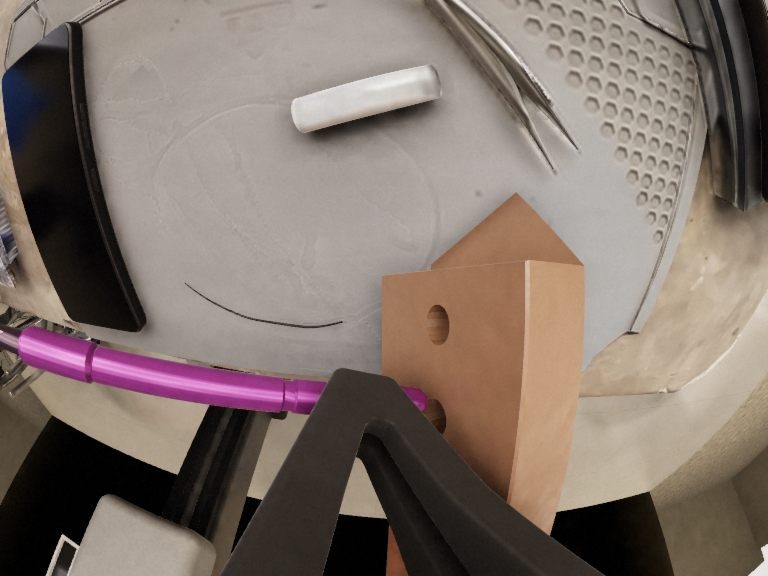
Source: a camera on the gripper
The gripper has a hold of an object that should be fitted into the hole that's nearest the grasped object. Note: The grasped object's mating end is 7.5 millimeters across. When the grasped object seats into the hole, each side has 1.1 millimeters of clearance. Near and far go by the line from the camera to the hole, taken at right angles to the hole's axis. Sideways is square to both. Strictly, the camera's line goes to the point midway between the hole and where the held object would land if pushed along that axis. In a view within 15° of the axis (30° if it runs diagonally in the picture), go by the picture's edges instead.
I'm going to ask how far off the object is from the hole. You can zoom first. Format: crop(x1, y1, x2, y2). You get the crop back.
crop(370, 320, 500, 450)
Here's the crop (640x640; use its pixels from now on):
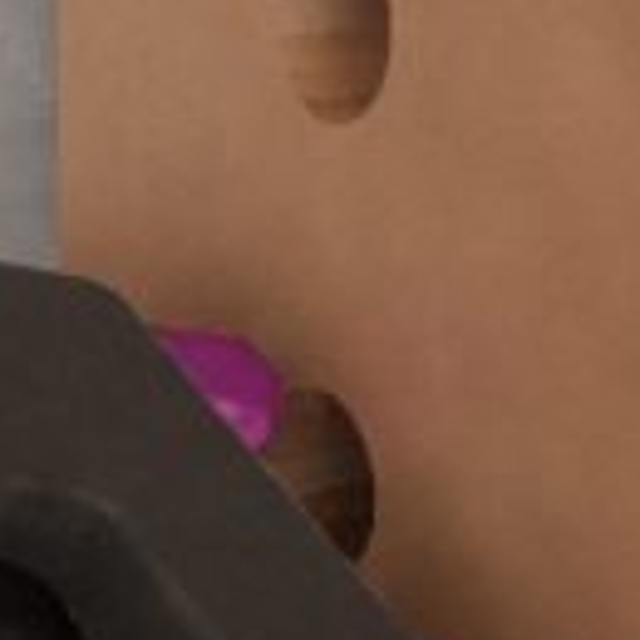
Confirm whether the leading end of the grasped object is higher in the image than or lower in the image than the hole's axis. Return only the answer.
Higher
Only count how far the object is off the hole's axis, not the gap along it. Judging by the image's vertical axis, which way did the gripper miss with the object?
Up
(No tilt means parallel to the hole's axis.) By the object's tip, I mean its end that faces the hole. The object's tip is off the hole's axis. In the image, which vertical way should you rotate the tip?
Up
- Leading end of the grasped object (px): [254, 402]
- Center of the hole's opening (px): [319, 478]
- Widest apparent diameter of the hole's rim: 186 px
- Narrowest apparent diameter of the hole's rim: 101 px
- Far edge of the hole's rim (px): [271, 486]
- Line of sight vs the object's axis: 56.9°
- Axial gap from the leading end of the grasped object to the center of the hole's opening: 2.9 mm
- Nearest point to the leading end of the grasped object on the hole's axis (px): [271, 488]
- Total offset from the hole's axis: 4.5 mm
